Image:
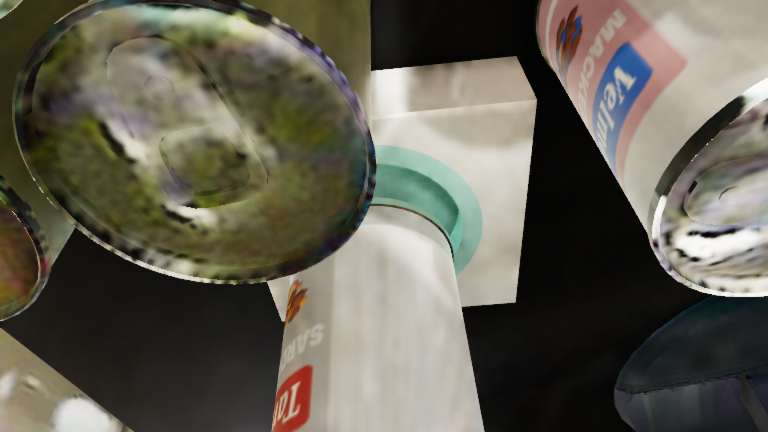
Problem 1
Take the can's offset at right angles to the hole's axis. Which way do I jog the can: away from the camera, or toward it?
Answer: toward
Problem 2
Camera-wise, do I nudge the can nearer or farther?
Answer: nearer
